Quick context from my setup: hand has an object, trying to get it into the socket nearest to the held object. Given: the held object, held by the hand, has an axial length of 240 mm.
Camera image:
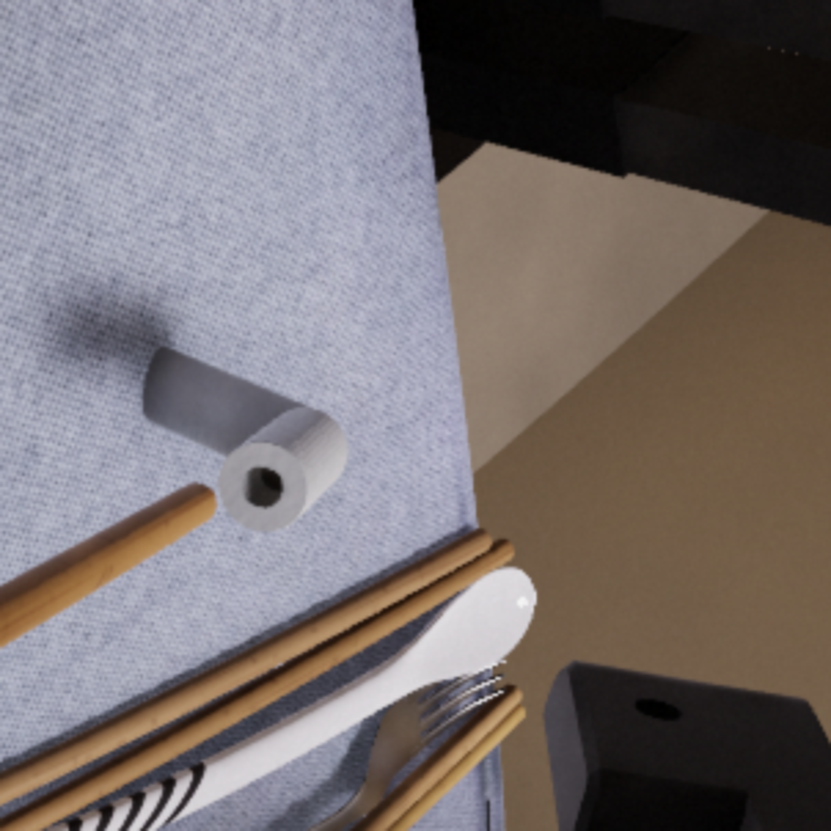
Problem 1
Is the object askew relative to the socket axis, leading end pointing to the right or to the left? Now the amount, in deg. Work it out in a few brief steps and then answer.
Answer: Leading end at (199, 501)
50 mm back along its center line: (53, 586)
If it were straight, that would be at (81, 592)
The difference has a component of 28.4 px to the left
At about 7.21 px/mm, that's 28.4 / 7.21 = 3.9 mm
Its tail end leans asin(3.9 / 50) = 4° that way, so its leading end points to the right
Final answer: right, 4°
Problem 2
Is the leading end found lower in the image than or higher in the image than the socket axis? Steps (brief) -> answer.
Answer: Leading end at (199, 501), socket at (262, 487)
Gap along the axis ≈ 28.6 mm
Pushed straight in, it lands at (250, 461)
Its miss has a component of 24.7 px toward the top of the picture
Scale that way ≈ 5.65 px/mm
Offset = 24.7 / 5.65 = 4.4 mm
Final answer: higher
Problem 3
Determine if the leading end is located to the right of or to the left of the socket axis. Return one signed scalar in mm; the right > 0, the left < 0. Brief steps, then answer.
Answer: Leading end at (199, 501), socket at (262, 487)
Gap along the axis ≈ 28.6 mm
Pushed straight in, it lands at (250, 461)
Its miss has a component of 12.2 px to the left
Scale that way ≈ 5.64 px/mm
Offset = 12.2 / 5.64 = 2.2 mm
Final answer: -2.2
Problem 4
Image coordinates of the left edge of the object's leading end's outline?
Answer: (180, 499)
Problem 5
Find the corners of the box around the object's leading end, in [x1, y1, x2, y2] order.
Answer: [180, 481, 218, 521]
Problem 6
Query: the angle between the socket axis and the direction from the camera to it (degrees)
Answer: 21°
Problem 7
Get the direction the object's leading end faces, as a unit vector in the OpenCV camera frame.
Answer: [0.38, -0.04, 0.92]
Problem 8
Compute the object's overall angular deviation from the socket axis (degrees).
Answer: 5°
